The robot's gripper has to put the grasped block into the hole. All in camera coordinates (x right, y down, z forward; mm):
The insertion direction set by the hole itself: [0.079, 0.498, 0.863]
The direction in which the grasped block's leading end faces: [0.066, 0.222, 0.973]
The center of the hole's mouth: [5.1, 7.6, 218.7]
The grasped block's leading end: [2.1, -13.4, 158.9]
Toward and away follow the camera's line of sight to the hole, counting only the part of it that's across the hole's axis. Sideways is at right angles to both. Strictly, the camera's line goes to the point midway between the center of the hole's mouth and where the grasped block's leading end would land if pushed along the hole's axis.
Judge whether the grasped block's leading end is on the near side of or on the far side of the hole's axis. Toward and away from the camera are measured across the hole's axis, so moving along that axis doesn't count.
Near side
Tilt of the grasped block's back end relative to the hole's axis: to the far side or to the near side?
Near side
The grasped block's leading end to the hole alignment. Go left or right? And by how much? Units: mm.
1 mm left
